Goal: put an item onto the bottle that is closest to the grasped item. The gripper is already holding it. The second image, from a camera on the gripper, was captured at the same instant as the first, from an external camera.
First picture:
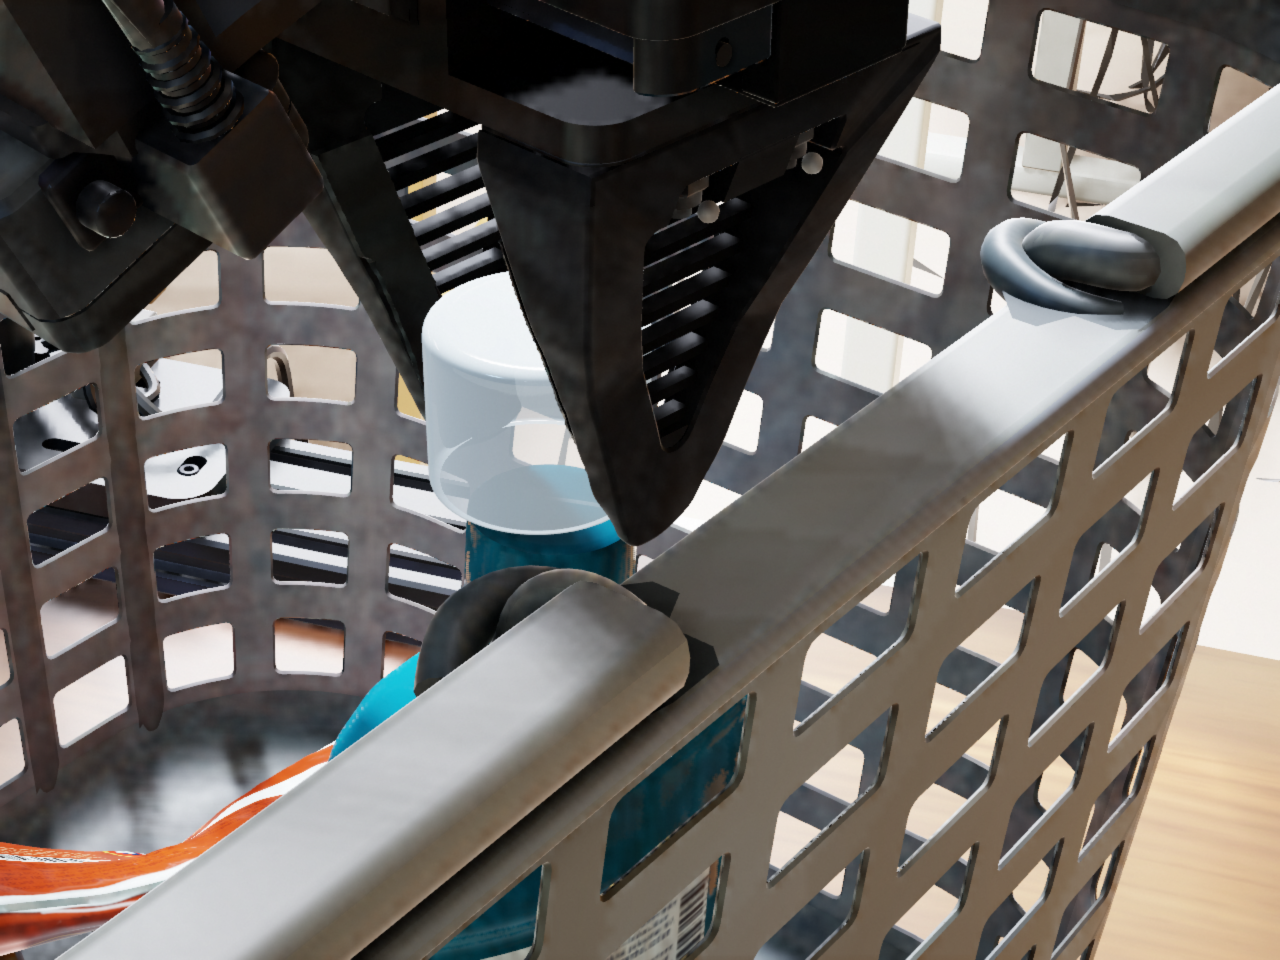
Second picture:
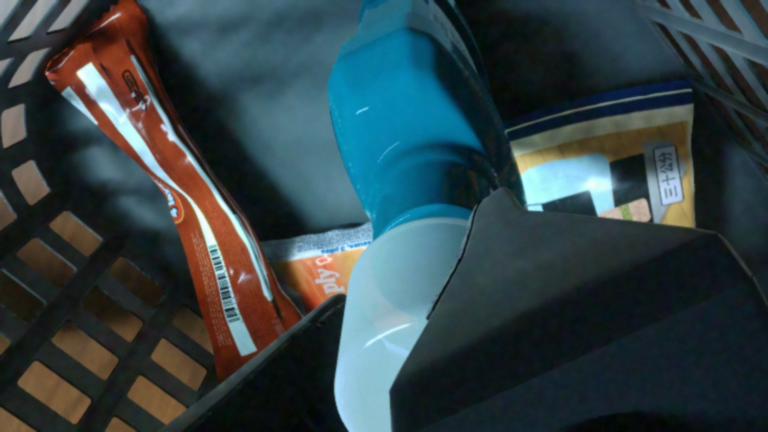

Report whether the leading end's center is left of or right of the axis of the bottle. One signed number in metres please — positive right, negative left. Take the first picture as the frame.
-0.0023
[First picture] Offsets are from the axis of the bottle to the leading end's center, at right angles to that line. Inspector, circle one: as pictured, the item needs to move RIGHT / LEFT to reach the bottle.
Right
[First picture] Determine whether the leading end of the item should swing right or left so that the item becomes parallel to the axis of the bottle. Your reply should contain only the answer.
Left
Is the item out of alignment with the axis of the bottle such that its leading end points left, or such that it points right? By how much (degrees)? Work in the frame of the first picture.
2° right
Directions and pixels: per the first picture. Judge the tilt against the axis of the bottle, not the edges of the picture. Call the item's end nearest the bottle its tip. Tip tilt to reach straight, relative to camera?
2° toward the camera.
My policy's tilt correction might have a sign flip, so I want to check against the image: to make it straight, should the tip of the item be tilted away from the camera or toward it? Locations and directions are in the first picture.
The tip should be tilted toward the camera.
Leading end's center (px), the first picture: [538, 475]
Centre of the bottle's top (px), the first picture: [552, 503]
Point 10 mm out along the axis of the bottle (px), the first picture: [555, 446]
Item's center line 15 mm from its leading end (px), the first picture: [537, 390]
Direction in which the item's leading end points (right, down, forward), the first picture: [-0.01, 0.84, 0.54]
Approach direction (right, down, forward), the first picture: [-0.05, 0.86, 0.52]
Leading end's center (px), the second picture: [438, 293]
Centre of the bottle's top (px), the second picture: [438, 268]
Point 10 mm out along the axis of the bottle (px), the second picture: [440, 298]
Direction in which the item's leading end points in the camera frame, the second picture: [0.03, -0.50, 0.87]
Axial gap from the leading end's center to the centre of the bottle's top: 0.0050 m
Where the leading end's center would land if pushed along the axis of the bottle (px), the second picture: [438, 278]
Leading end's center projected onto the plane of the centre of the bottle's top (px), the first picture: [537, 503]
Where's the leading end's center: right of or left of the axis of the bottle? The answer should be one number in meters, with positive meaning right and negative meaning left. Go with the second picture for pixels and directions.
-0.0002
